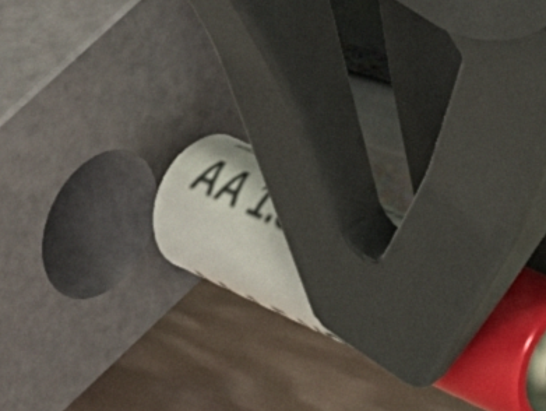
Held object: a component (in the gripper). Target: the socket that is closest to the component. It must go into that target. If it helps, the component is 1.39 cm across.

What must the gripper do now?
Shift the component 7 mm toward the bottom of the picture and 2 mm nearer to the camera. Then push it straight in.
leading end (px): [198, 198]
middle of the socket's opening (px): [100, 224]
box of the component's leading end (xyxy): [149, 132, 247, 263]
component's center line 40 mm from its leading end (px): [495, 333]
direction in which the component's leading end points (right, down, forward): [-0.70, -0.28, 0.66]
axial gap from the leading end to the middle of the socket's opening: 8 mm
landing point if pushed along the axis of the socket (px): [141, 171]
